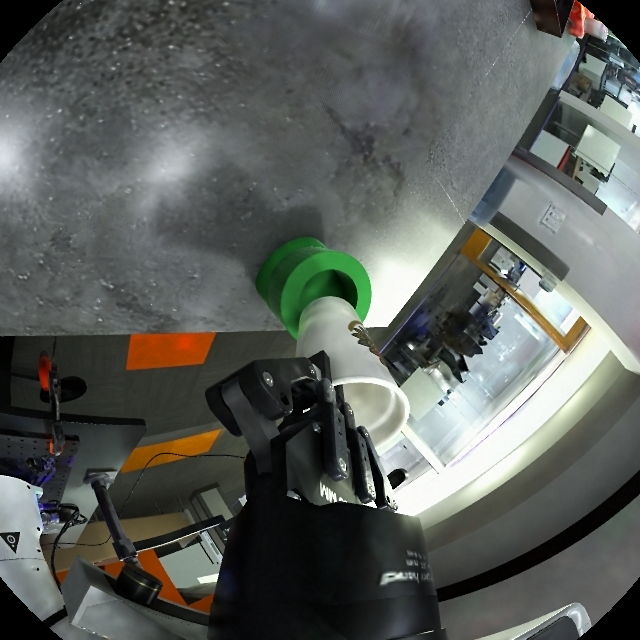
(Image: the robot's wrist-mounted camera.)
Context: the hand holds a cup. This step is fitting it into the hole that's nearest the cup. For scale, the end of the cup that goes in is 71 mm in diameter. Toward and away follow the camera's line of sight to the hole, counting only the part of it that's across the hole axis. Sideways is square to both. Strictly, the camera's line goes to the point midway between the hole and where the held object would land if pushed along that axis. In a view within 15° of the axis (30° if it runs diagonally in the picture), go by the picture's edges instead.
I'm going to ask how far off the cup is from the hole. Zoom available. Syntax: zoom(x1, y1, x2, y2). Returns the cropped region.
zoom(250, 250, 450, 450)
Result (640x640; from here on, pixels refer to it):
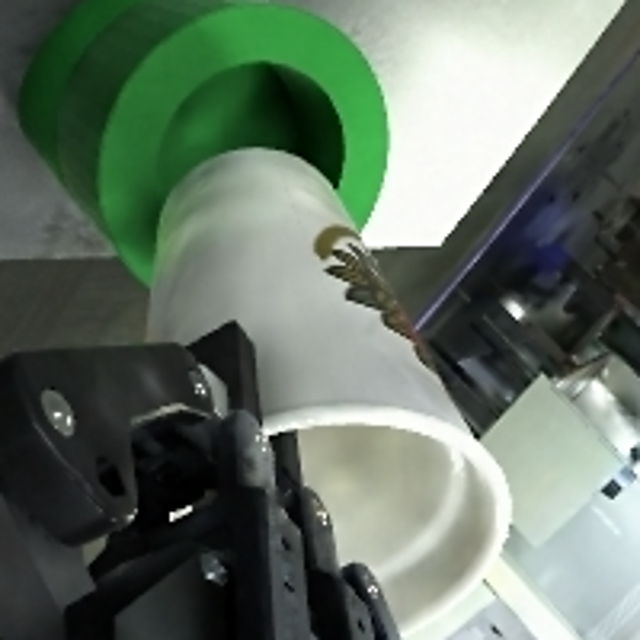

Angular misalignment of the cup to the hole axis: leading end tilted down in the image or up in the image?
Up

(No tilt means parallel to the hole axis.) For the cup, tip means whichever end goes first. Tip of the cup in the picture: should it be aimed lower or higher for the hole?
lower

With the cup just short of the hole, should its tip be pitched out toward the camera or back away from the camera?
Out toward the camera

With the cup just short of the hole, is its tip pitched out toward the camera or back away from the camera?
Back away from the camera

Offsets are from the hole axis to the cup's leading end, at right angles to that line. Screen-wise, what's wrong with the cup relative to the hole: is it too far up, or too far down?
It's too far down on the screen.

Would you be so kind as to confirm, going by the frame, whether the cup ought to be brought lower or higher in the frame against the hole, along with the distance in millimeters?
Higher, 20 mm
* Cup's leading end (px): (250, 229)
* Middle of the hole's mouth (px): (254, 165)
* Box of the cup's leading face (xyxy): [159, 146, 339, 303]
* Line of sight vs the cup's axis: 31 degrees
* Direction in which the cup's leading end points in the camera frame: [-0.08, -0.50, 0.86]
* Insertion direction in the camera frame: [-0.40, -0.32, 0.86]
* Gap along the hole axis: 0.012 m
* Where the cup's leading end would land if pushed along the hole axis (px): (236, 218)
